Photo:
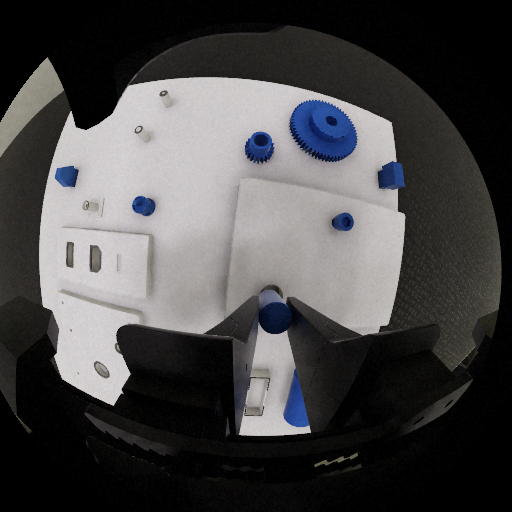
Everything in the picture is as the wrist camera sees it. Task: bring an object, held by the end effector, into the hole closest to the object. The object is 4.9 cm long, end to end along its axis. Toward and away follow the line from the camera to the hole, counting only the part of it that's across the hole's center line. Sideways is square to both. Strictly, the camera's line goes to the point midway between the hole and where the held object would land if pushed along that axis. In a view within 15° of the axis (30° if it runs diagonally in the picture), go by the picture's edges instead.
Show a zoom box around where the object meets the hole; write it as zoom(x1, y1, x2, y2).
zoom(210, 250, 310, 350)
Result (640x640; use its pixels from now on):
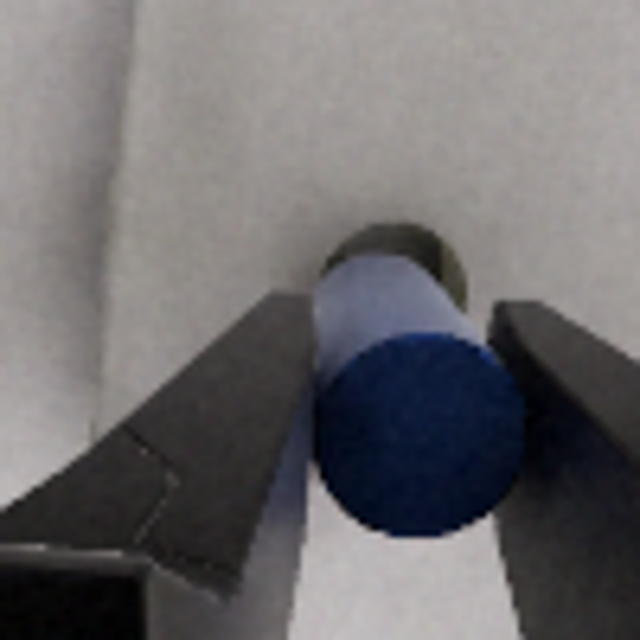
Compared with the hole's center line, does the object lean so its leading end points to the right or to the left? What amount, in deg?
1 degree right
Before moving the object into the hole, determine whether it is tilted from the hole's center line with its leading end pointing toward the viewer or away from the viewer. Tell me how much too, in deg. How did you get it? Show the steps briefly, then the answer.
If it were straight, the object would be seen about 19° from end-on
It's seen about 11° from end-on
Its tail end leans 19 - 11 = 8° toward the viewer, so its leading end points away from the viewer
So: 8 degrees away
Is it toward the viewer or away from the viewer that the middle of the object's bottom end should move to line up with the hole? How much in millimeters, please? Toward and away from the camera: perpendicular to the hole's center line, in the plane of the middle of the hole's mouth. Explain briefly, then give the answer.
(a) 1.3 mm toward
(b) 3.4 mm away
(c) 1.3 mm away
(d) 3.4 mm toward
Leading end at [376, 323], hole at [392, 296]
Gap along the axis ≈ 2.1 mm
Pushed straight in, it lands at [374, 318]
Its miss has a component of 11.2 px away from the viewer
Scale that way ≈ 8.42 px/mm
Offset = 11.2 / 8.42 = 1.3 mm
So: a
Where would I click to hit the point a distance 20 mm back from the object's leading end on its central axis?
[391, 360]
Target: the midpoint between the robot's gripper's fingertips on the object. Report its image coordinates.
[382, 351]
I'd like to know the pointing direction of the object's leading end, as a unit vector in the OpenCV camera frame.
[0.00, 0.05, 1.00]
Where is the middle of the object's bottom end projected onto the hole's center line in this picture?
[395, 301]
